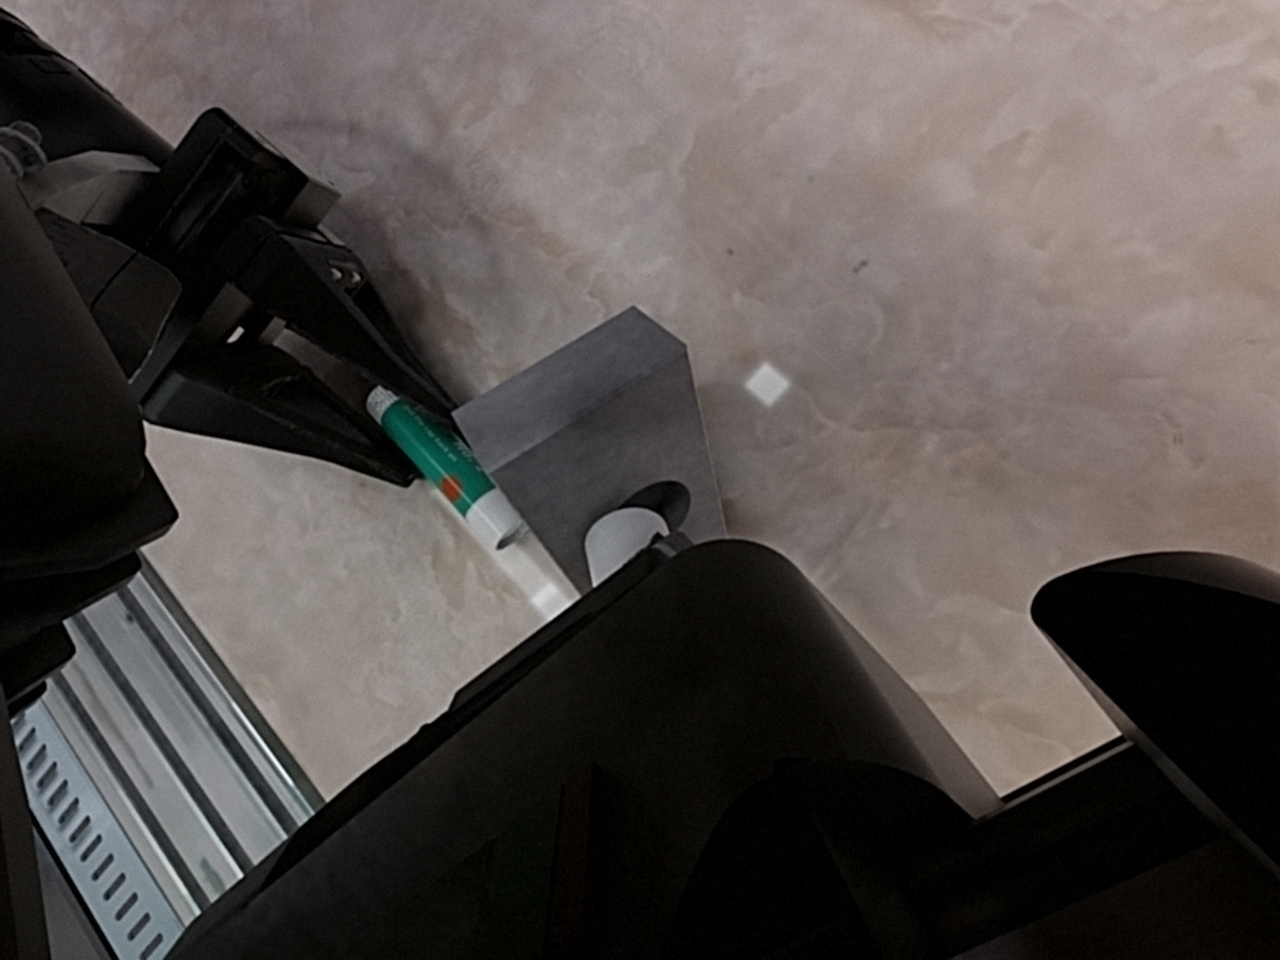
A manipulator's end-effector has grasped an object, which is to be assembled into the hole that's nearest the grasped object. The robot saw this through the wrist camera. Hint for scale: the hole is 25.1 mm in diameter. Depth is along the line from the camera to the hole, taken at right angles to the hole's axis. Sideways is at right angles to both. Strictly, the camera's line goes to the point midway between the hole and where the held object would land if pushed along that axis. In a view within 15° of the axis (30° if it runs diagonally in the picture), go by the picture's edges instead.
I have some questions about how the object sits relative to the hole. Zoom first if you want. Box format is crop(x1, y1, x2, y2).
crop(480, 380, 730, 630)
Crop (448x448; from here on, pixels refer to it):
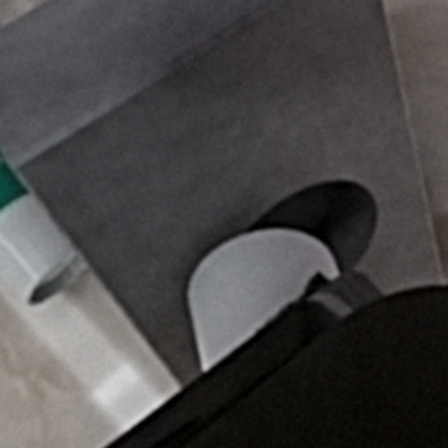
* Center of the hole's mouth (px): [302, 253]
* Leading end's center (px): [263, 285]
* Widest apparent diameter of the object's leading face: 150 px
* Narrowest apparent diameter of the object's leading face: 103 px
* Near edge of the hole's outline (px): [270, 208]
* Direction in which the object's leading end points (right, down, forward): [-0.22, -0.62, 0.75]
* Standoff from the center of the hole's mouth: 4.6 mm
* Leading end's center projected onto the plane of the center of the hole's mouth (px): [245, 262]
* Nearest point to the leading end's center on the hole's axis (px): [320, 275]
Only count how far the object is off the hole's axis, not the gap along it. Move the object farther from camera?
Yes
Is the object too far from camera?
No
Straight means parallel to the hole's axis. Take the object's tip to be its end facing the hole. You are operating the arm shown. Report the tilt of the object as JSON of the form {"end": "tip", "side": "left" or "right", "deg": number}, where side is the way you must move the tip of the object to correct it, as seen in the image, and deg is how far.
{"end": "tip", "side": "left", "deg": 15}
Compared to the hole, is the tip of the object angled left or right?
Right.
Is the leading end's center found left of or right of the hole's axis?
Left
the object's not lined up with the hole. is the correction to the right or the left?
to the right
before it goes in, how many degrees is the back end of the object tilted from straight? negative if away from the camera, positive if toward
+11°
